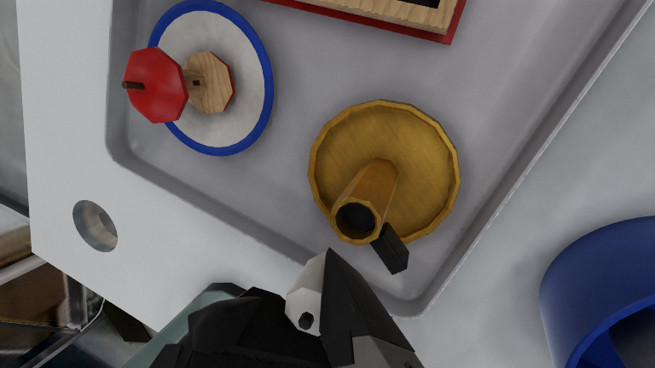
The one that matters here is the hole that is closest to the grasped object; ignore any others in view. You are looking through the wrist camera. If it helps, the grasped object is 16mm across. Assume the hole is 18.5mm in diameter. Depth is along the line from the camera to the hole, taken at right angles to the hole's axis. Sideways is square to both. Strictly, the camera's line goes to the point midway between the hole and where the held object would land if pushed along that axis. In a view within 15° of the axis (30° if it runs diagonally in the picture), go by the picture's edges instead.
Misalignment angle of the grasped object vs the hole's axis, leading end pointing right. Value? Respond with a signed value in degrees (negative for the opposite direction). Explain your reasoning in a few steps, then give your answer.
Leading end at [331, 269]
20 mm back along its center line: [312, 307]
If it were straight, that would be at [311, 307]
The difference has a component of 1.0 px right
At about 3.41 px/mm, that's 1.0 / 3.41 = 0.3 mm
Its tail end leans asin(0.3 / 20) = 1° that way, so its leading end points left
Answer: -1
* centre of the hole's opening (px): [354, 222]
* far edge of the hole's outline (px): [346, 238]
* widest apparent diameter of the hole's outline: 44 px
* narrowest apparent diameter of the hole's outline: 37 px
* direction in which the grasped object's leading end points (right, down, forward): [0.29, -0.32, 0.90]
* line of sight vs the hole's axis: 29°
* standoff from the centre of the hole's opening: 33.8 mm
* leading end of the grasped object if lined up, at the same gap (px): [332, 264]
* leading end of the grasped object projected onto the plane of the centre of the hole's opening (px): [354, 226]
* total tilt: 1°
